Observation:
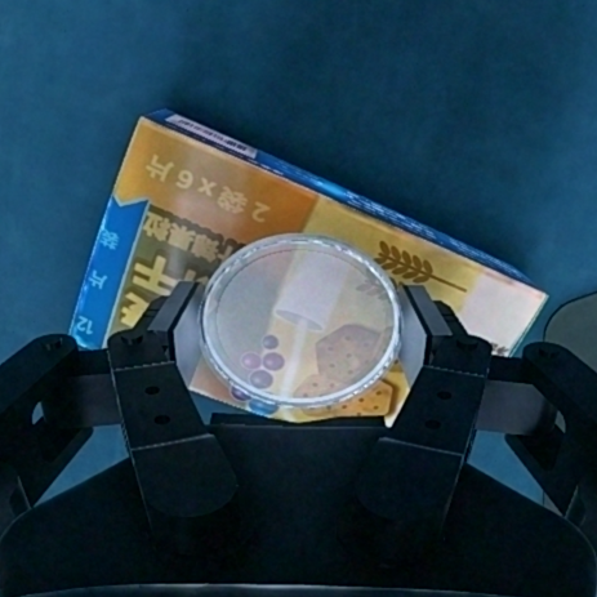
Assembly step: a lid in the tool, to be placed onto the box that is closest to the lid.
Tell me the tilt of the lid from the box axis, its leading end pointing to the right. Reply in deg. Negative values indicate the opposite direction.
+1
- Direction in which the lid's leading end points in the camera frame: [-0.01, -0.32, 0.95]
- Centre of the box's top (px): (304, 325)
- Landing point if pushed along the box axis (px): (300, 302)
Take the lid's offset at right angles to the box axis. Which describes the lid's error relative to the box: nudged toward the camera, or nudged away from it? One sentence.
It's nudged toward the camera.
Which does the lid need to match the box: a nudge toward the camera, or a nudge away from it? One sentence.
It needs a nudge away from the camera.
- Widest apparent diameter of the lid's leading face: 200 px
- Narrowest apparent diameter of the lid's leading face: 169 px
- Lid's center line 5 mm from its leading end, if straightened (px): (300, 334)
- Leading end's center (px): (300, 326)
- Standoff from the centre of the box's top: 15.4 mm
